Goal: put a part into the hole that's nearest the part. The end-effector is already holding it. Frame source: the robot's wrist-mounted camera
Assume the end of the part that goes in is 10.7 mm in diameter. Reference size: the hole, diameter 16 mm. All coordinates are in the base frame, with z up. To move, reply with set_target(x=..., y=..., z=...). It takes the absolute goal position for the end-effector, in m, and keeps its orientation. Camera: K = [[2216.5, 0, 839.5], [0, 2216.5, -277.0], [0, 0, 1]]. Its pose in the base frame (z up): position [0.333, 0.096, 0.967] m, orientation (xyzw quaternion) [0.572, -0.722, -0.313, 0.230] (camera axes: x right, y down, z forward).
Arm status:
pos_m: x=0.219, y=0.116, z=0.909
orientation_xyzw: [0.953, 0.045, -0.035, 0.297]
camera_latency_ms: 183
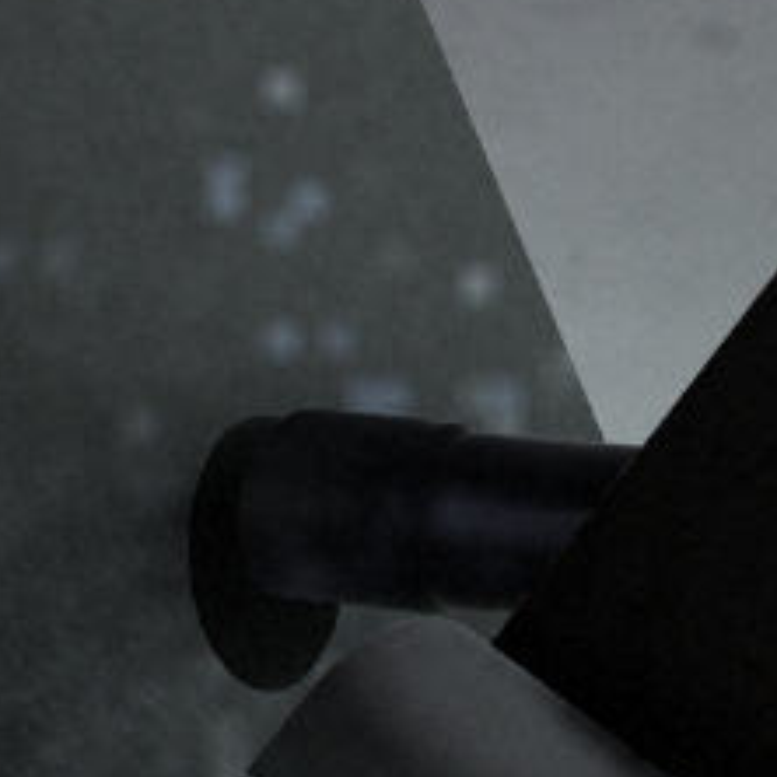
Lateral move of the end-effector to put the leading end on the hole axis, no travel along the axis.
set_target(x=0.216, y=0.116, z=0.911)

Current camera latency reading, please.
183 ms

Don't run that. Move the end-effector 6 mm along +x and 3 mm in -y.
set_target(x=0.225, y=0.113, z=0.909)
